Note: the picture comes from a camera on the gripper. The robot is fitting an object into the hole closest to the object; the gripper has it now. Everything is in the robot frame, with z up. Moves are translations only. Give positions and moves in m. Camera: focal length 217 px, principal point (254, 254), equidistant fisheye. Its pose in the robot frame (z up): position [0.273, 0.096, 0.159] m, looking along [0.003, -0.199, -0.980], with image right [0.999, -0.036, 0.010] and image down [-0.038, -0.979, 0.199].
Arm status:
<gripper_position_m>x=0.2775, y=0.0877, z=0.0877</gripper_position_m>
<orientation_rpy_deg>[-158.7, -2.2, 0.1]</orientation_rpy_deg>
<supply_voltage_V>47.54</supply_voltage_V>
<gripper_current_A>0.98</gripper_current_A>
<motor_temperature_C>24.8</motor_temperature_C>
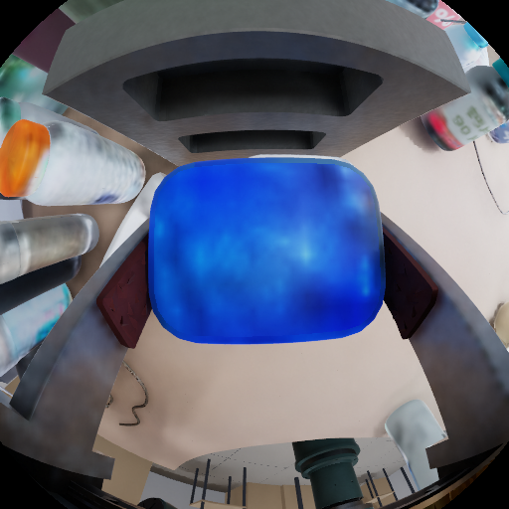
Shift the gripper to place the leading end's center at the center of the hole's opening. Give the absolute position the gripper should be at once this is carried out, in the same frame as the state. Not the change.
x=0.2749, y=0.1106, z=0.1011

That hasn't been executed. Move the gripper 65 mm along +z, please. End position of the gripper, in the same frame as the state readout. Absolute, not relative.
x=0.2775, y=0.0877, z=0.1527
